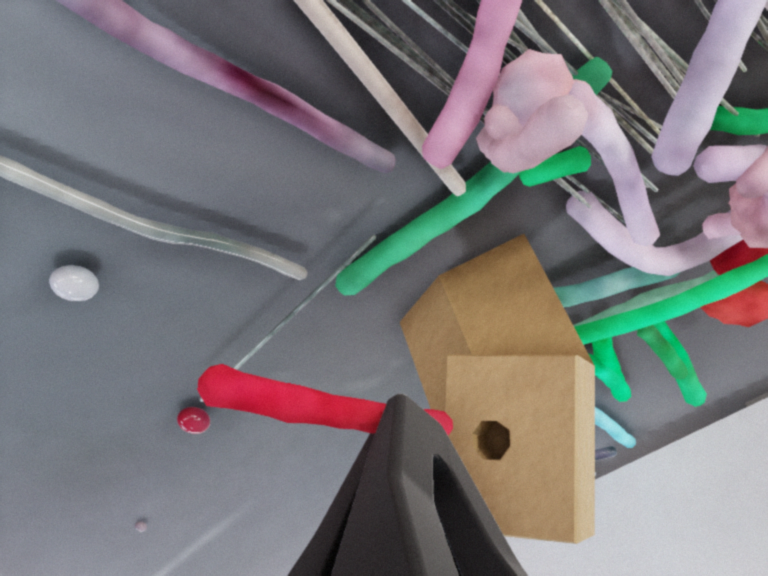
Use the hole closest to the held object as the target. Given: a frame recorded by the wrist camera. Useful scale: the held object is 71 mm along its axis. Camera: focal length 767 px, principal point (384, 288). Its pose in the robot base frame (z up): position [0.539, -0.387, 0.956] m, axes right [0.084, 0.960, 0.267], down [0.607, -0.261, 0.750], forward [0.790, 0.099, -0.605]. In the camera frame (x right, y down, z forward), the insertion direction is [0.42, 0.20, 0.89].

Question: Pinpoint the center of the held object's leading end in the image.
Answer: (445, 425)
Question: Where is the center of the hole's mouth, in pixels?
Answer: (491, 439)
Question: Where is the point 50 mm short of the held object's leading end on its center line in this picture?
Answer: (297, 399)
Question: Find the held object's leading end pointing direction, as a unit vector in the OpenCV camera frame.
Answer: [0.57, 0.23, 0.79]
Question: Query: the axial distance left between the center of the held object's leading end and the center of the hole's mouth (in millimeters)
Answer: 11 mm
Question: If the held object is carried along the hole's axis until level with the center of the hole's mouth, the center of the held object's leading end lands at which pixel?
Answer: (461, 427)
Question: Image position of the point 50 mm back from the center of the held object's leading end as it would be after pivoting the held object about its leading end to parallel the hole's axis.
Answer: (340, 412)
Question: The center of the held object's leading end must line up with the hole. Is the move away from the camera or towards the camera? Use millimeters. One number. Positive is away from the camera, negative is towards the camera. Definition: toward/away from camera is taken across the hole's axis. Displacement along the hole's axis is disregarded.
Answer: -7
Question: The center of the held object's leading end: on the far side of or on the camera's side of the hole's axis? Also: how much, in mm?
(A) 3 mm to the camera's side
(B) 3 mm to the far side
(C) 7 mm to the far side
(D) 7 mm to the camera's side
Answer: C
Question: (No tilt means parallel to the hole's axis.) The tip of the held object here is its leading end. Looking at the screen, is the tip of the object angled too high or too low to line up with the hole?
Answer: Too low
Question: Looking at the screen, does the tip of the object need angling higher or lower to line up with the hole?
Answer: Higher
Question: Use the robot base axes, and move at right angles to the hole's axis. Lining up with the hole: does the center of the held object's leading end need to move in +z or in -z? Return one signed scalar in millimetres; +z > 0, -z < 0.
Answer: 6
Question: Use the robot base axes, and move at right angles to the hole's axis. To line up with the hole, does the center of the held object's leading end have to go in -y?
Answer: No
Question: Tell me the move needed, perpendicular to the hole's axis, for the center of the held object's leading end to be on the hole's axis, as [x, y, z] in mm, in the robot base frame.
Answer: [-0.9, 5.2, 5.6]
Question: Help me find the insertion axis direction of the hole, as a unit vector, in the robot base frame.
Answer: [0.86, 0.44, -0.27]
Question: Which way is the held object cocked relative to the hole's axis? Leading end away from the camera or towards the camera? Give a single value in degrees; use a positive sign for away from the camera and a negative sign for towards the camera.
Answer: -10.5
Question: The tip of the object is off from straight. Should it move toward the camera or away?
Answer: away
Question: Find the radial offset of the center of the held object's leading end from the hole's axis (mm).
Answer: 8 mm
